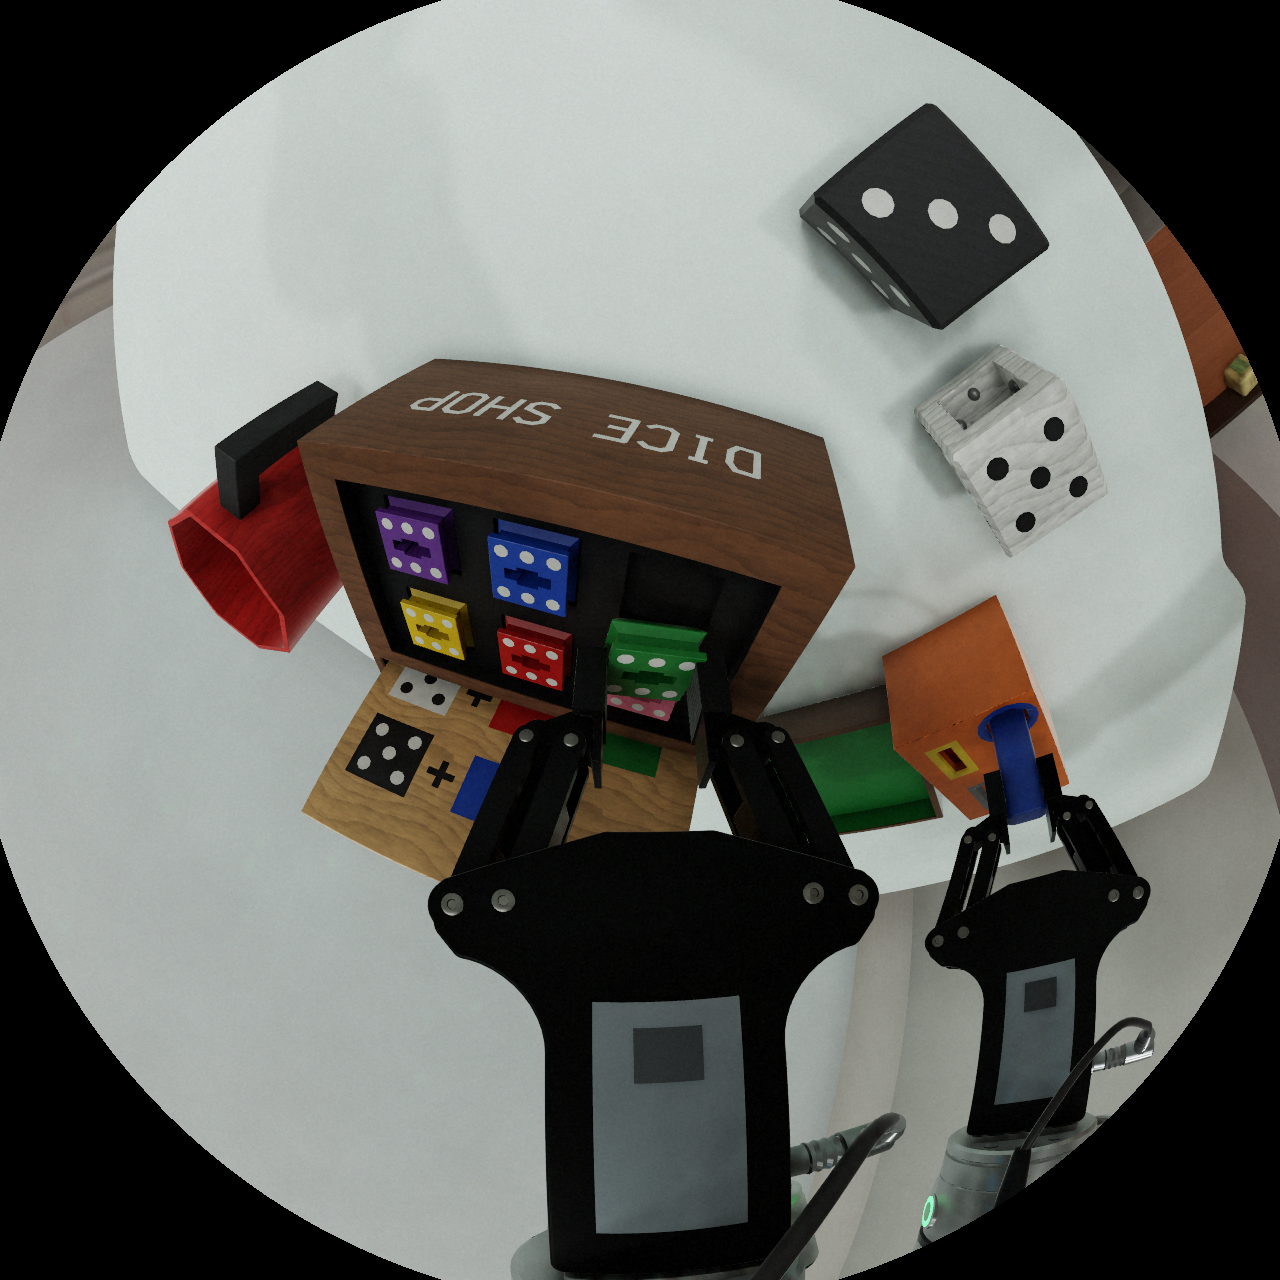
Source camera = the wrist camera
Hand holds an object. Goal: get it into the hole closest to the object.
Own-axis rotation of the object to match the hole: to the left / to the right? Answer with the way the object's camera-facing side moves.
Left
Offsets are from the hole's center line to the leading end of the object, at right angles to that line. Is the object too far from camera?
Yes
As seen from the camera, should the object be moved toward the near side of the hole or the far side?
near
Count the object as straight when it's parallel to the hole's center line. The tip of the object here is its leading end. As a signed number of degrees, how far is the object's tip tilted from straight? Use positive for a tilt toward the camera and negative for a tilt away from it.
+6.2°
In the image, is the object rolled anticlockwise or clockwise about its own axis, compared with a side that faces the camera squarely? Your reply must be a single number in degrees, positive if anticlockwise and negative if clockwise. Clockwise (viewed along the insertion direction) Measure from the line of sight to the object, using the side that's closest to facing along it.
-14.5
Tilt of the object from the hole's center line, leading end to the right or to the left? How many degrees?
Left, 14.2°
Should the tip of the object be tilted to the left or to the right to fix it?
The tip should be tilted to the right.
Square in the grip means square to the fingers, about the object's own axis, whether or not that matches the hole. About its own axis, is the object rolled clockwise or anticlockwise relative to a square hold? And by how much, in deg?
Clockwise, 10.0°
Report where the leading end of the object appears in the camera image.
(648, 644)
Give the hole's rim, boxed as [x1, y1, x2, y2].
[617, 550, 727, 642]
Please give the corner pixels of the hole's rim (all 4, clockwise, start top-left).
(629, 550), (727, 578), (702, 642), (617, 618)
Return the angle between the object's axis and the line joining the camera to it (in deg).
56.8°
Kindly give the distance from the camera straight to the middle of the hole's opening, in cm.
13.8 cm
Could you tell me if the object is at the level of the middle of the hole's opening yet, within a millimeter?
No
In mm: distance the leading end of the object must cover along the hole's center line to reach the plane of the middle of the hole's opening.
13 mm
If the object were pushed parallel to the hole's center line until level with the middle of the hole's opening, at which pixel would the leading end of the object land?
(657, 612)
